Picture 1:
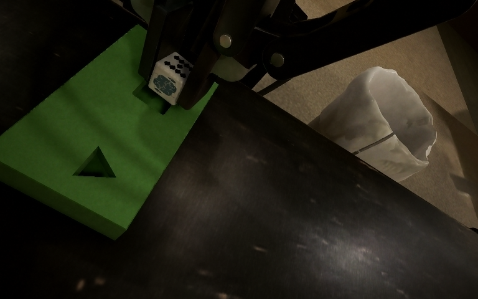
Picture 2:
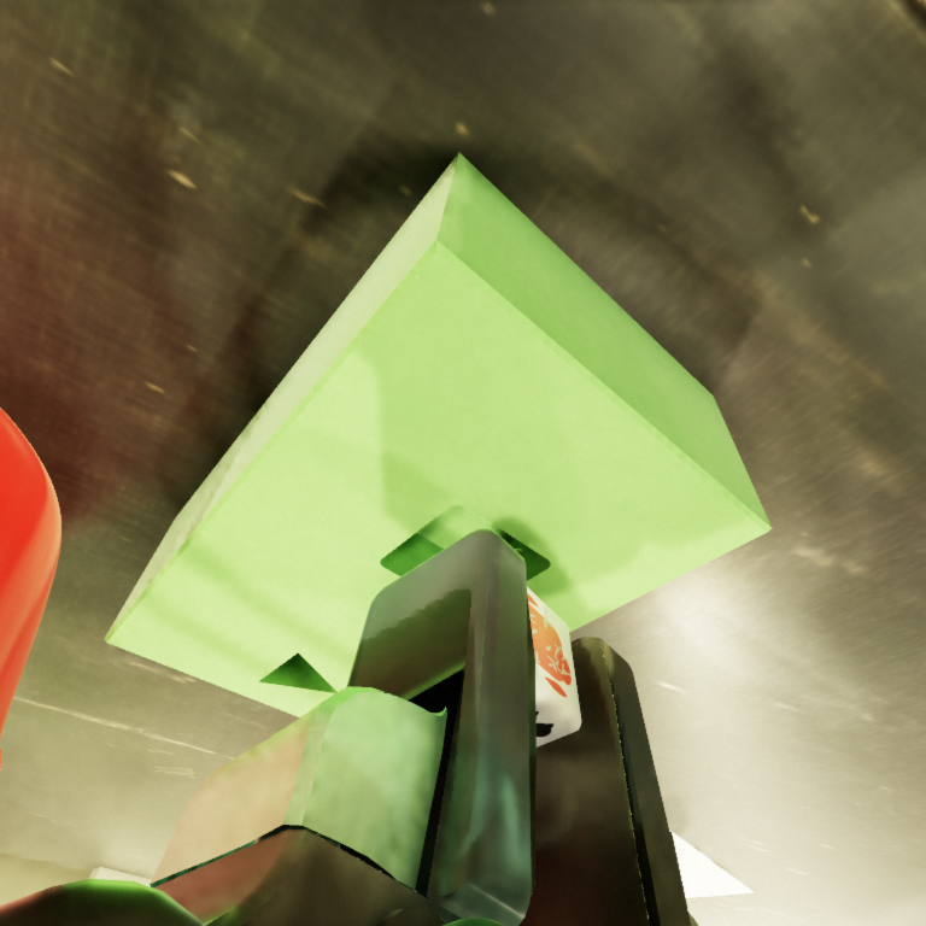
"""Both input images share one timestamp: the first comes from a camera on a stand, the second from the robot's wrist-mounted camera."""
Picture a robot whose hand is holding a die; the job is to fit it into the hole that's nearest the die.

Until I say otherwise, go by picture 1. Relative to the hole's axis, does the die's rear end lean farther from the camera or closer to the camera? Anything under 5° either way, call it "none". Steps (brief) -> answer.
Leading end at (169, 90)
10 mm back along its center line: (175, 75)
If it were straight, that would be at (176, 78)
The difference has a component of 2.2 px farther from the camera
At about 1.54 px/mm, that's 2.2 / 1.54 = 1.4 mm
Its rear end leans asin(1.4 / 10) = 8° that way, so its leading end points closer to the camera
=> Farther

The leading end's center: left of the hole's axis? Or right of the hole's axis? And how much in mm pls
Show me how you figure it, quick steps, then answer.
Leading end at (169, 90), hole at (157, 93)
Gap along the axis ≈ 7.0 mm
Pushed straight in, it lands at (165, 97)
Its miss has a component of 9.3 px right
Scale that way ≈ 2.03 px/mm
Offset = 9.3 / 2.03 = 4.6 mm
=> Right, 4.6 mm

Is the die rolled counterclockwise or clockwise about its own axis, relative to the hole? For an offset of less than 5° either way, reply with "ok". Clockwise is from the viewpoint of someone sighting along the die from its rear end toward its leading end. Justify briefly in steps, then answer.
Across its leading end, its midline runs from (156, 80) to (182, 100)
Matched to the hole, that would run from (155, 81) to (183, 98)
So it's rolled about 9° clockwise
=> Clockwise

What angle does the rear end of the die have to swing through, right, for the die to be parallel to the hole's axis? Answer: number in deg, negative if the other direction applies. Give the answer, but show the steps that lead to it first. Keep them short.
Leading end at (169, 90)
10 mm back along its center line: (175, 75)
If it were straight, that would be at (176, 78)
The difference has a component of 1.6 px left
At about 2.21 px/mm, that's 1.6 / 2.21 = 0.7 mm
Its rear end leans asin(0.7 / 10) = 4° that way, so its leading end points right
=> +4

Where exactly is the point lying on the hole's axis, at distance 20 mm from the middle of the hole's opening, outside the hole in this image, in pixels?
(168, 69)

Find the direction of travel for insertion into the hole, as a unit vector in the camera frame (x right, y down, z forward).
[-0.51, 0.40, 0.76]

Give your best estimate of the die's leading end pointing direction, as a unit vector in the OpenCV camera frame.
[-0.47, 0.54, 0.70]

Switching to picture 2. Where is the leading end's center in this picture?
(490, 615)

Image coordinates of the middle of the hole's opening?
(464, 563)

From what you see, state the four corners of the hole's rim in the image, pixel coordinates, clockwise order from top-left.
(376, 563), (456, 500), (555, 564), (471, 614)

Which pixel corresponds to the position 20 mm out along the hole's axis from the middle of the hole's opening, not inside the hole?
(453, 697)

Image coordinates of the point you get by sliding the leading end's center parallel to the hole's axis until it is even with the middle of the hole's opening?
(491, 574)

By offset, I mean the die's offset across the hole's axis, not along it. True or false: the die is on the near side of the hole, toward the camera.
False
